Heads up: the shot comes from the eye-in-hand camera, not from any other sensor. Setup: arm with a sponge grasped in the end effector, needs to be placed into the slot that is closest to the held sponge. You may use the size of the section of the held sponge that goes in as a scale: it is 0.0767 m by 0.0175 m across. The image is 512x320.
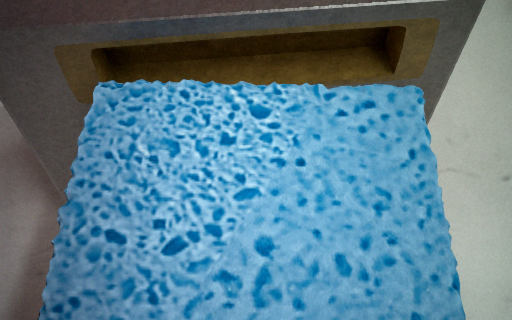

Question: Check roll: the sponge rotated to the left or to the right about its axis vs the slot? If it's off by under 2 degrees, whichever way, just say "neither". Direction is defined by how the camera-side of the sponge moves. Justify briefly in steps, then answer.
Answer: Across its leading end, its midline runs from (103,97) to (414,103)
Matched to the slot, that would run from (104,98) to (414,102)
So it's rolled about 0°
Answer: neither
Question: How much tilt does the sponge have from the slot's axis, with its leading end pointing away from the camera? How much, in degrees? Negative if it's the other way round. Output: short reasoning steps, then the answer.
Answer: Leading end at (259,100)
50 mm back along its center line: (255,300)
If it were straight, that would be at (286,301)
The difference has a component of 2.9 px nearer to the camera
At about 1.57 px/mm, that's 2.9 / 1.57 = 1.8 mm
Its back end leans asin(1.8 / 50) = 2° that way, so its leading end points further from the camera
Answer: 2
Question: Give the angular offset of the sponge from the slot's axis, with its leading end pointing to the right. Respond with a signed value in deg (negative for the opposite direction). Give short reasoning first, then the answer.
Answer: Leading end at (259,100)
50 mm back along its center line: (255,300)
If it were straight, that would be at (286,301)
The difference has a component of 29.8 px to the left
At about 5.15 px/mm, that's 29.8 / 5.15 = 5.8 mm
Its back end leans asin(5.8 / 50) = 7° that way, so its leading end points to the right
Answer: 7
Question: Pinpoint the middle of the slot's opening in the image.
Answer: (252,62)
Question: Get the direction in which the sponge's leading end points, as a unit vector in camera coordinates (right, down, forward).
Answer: [0.02, -0.83, 0.55]
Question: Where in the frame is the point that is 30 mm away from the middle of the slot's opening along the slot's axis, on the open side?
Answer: (265,162)
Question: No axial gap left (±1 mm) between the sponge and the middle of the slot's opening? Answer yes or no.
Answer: no
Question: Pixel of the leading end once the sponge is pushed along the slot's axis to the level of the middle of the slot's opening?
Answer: (254,62)
